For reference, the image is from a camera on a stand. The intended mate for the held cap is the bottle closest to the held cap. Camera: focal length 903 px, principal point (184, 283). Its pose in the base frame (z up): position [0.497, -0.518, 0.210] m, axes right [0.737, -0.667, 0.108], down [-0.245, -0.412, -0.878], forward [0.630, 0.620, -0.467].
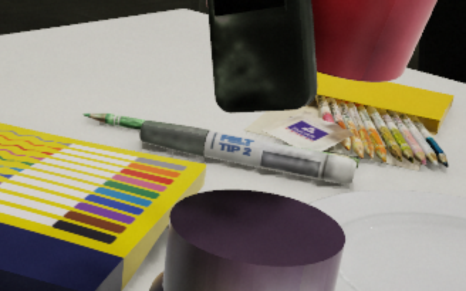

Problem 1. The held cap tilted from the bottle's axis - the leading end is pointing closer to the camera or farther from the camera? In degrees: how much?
4° farther

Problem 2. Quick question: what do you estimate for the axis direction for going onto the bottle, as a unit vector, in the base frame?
[0.00, 0.00, -1.00]

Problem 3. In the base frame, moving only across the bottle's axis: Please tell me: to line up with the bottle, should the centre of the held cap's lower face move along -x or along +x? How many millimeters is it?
22.8 mm -x

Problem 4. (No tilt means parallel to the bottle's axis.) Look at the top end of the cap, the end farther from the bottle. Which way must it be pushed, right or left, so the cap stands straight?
Left

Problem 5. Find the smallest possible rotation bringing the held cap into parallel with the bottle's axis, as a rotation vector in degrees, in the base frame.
[-11, -4, 0]

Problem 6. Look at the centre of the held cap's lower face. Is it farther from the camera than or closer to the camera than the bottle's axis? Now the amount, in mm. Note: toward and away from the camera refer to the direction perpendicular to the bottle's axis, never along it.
26.6 mm farther

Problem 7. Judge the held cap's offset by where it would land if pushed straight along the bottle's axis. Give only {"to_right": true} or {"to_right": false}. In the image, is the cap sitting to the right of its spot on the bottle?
{"to_right": true}

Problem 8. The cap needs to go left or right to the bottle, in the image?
Left

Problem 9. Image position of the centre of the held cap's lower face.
(304, 33)

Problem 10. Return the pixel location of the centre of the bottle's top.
(257, 223)

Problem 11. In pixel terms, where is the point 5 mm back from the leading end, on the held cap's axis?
(312, 13)

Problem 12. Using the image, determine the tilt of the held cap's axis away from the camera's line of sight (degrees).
74

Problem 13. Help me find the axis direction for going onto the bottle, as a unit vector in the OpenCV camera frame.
[-0.11, 0.88, 0.47]

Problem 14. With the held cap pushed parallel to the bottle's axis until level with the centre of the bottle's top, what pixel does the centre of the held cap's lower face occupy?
(279, 186)

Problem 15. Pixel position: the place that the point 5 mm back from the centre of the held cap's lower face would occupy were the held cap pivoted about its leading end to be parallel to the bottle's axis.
(308, 12)
